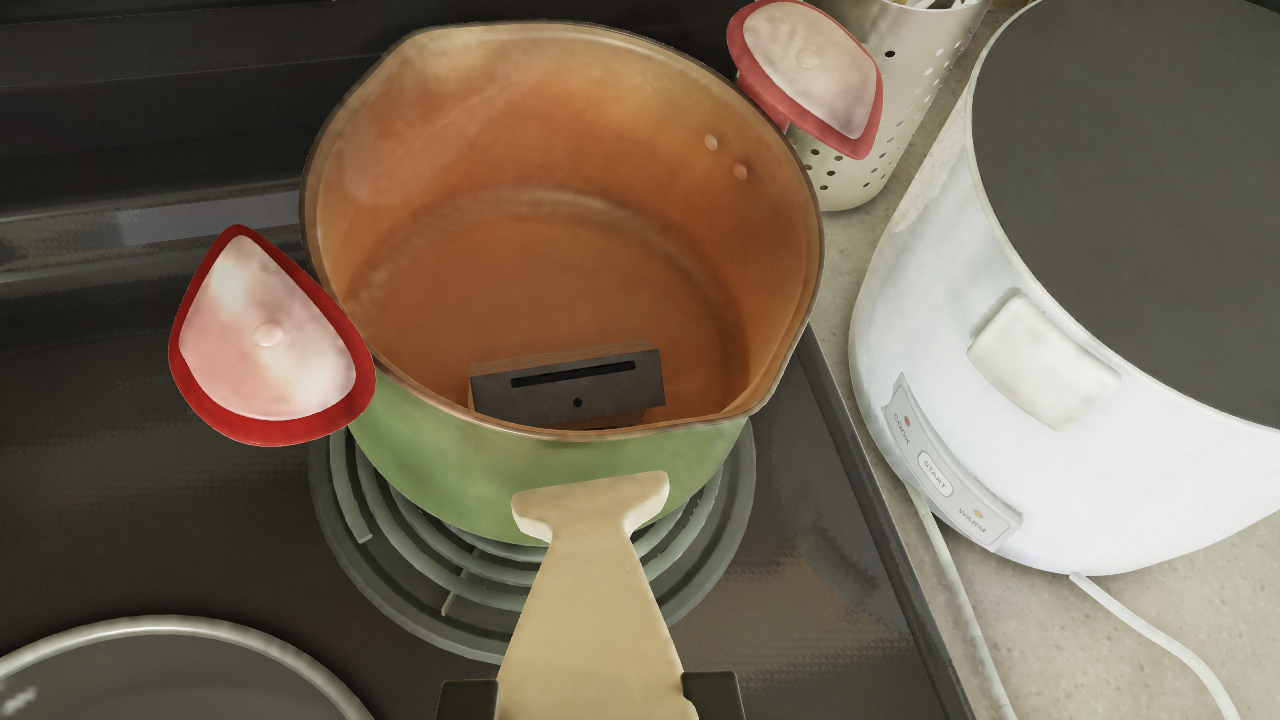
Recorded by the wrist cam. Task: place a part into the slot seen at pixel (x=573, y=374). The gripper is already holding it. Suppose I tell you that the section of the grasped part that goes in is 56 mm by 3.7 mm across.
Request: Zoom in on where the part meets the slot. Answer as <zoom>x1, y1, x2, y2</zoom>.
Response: <zoom>210, 110, 820, 720</zoom>
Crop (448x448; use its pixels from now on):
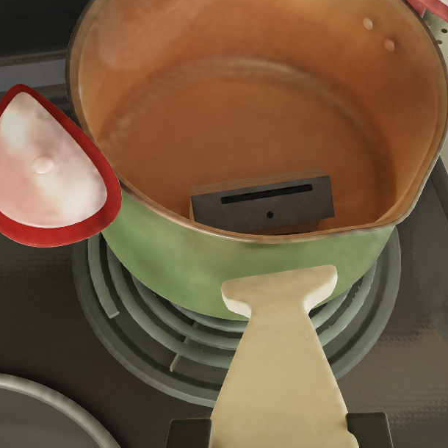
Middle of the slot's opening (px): [267, 193]
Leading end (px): [279, 273]
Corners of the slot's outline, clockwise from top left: [220, 197], [312, 183], [312, 190], [221, 204]
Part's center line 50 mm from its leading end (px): [279, 287]
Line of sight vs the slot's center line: 11°
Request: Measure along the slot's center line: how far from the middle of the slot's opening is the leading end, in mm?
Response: Unclear when looking along the axis: about 48 to 97 mm. A look from the side would settle it.
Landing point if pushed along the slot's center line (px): [265, 236]
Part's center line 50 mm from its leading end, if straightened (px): [291, 303]
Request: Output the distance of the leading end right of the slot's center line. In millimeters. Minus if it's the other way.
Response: -1.5
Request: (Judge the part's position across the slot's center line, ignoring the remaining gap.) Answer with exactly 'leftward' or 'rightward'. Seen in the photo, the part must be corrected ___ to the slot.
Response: rightward
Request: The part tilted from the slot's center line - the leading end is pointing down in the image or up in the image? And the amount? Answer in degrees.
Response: Down, 9°
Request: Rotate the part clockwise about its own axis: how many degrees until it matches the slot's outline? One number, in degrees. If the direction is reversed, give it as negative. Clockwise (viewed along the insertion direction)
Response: 0
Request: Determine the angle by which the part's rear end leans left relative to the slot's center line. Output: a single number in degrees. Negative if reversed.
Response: 6
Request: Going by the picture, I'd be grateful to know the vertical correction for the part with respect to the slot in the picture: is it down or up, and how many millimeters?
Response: Up, 26.5 mm
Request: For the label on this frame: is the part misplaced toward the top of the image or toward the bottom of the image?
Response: Bottom
